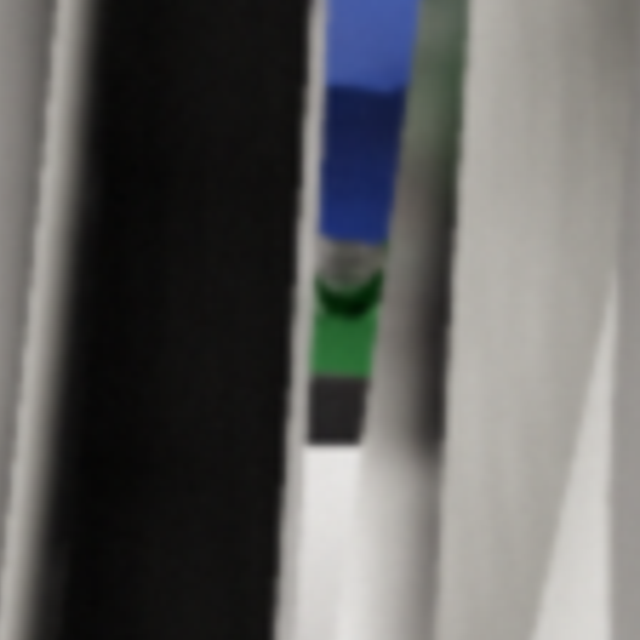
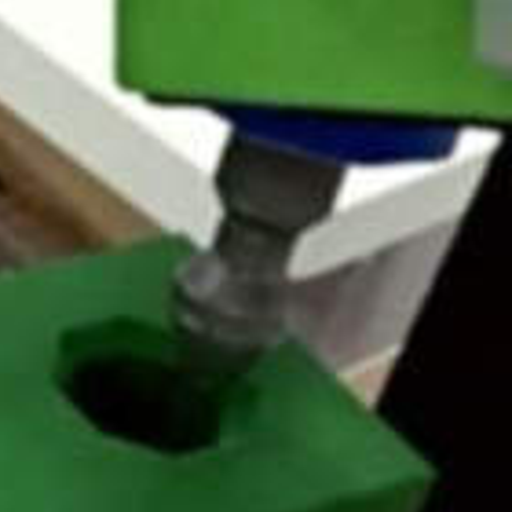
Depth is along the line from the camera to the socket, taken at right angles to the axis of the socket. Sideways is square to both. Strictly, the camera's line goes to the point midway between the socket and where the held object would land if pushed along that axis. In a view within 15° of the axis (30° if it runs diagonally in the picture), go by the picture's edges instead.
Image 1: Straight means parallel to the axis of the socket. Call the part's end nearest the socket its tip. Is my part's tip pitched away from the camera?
No.

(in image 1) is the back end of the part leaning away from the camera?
yes

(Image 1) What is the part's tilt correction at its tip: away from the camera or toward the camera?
The tip needs 5° away from the camera.

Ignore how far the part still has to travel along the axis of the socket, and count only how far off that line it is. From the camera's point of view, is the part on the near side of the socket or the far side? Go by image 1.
The near side.

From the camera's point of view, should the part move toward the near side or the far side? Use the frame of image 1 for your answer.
Toward the far side.

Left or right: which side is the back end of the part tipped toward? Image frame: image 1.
Right

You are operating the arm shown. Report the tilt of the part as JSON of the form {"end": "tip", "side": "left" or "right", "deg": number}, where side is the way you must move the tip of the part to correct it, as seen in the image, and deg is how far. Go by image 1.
{"end": "tip", "side": "right", "deg": 12}

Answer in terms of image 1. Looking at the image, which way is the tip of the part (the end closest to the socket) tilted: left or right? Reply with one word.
left
